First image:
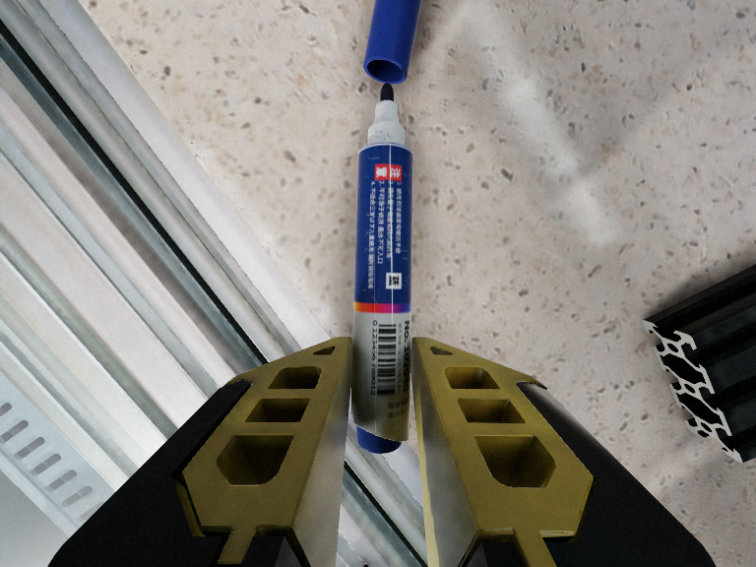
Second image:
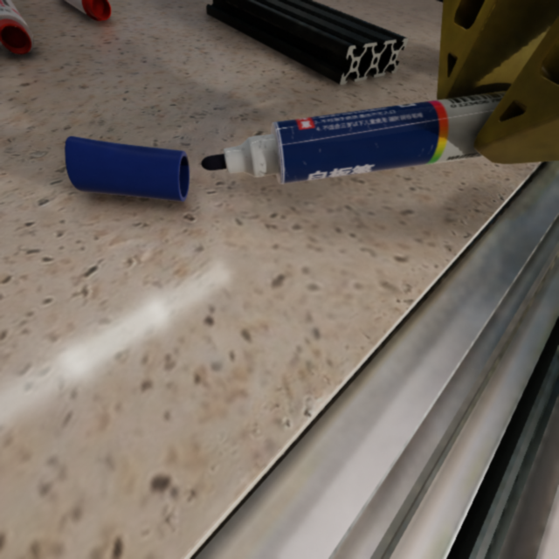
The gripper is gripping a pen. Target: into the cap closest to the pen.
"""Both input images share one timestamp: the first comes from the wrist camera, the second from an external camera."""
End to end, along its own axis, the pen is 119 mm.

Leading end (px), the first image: [387, 83]
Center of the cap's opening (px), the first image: [385, 71]
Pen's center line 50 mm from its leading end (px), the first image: [383, 233]
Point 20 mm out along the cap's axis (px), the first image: [373, 133]
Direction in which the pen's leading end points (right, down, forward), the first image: [0.02, -1.00, 0.00]
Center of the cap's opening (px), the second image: [184, 176]
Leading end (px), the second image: [201, 164]
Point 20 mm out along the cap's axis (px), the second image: [247, 183]
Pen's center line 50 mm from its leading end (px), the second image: [355, 143]
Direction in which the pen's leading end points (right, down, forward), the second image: [-0.99, 0.16, -0.07]
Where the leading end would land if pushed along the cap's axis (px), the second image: [183, 162]
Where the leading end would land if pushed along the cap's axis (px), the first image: [390, 65]
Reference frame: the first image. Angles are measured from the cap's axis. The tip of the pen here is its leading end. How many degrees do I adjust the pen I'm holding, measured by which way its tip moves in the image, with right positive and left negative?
9°
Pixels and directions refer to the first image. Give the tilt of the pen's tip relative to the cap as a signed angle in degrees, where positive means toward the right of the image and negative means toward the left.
-9°
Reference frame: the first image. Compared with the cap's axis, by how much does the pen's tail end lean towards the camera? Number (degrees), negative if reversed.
10
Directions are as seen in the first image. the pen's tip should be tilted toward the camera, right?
yes
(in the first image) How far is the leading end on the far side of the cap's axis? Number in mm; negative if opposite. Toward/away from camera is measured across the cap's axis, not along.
-4.1
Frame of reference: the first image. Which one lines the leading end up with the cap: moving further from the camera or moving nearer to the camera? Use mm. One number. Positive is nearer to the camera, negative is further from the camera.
-4.1
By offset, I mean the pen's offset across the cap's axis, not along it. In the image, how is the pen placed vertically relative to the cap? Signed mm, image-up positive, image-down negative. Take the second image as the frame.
+4.3 mm
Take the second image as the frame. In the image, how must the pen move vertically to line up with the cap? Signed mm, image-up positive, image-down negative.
-4.3 mm
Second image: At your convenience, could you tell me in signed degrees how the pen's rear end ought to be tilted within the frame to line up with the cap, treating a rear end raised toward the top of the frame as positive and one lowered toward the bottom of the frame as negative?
-13°
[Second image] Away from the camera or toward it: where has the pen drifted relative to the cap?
Toward it
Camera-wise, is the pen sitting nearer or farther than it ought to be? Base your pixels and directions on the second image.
nearer
